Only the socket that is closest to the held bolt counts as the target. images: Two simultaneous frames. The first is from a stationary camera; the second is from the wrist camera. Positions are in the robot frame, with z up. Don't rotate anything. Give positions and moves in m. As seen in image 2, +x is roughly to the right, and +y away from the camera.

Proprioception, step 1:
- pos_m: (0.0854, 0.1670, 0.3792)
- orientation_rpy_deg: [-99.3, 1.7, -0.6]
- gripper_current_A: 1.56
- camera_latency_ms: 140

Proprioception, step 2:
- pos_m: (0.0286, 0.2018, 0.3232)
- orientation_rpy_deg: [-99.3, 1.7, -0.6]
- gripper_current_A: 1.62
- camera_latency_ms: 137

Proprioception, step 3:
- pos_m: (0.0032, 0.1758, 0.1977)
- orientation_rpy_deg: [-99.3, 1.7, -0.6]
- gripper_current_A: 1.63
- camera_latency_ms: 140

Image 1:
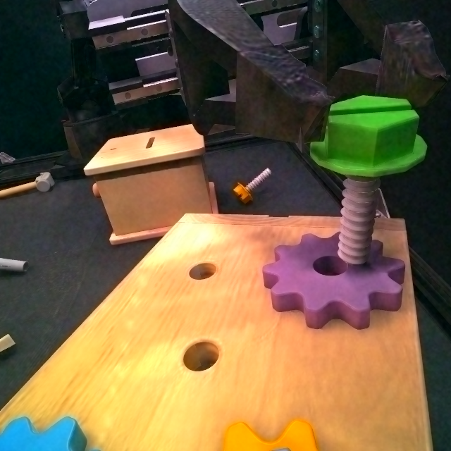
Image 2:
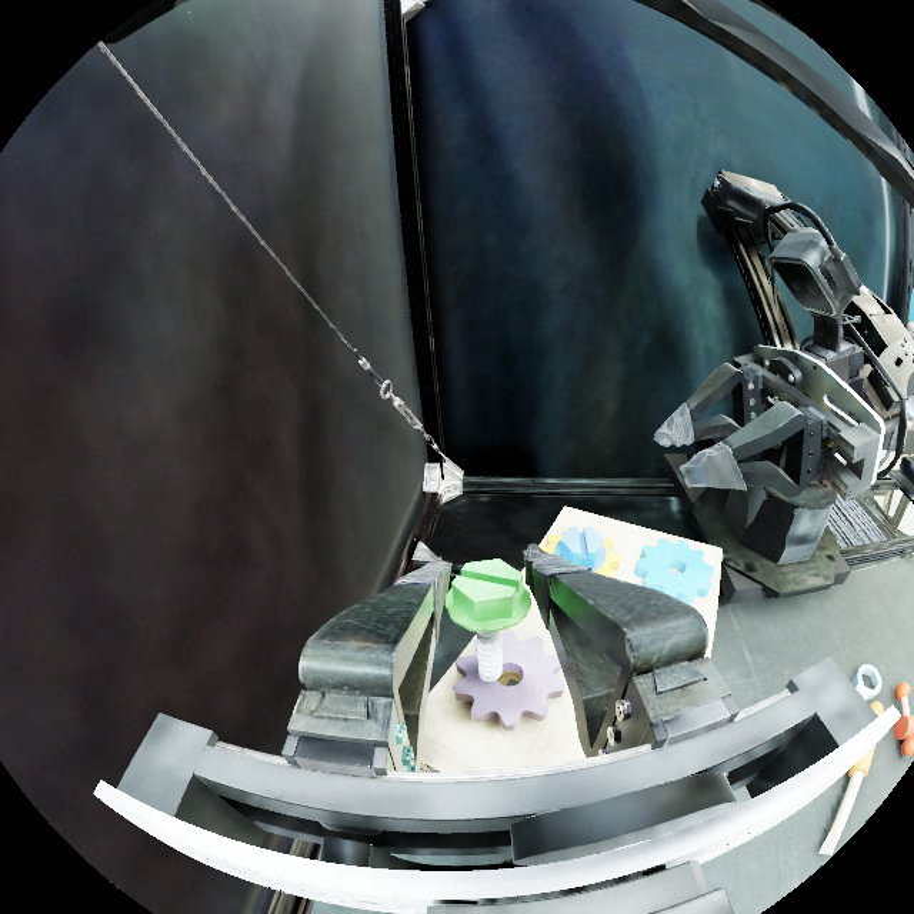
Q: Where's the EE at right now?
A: (0.0032, 0.1758, 0.1977)
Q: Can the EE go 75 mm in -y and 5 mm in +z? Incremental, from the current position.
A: (0.0000, -0.0750, 0.0050)
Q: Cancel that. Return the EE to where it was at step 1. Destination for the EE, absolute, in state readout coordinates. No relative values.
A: (0.0854, 0.1670, 0.3792)
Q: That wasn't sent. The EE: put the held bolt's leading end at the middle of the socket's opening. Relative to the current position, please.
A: (0.0090, -0.0006, -0.0014)
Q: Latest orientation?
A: [-99.3, 1.7, -0.6]
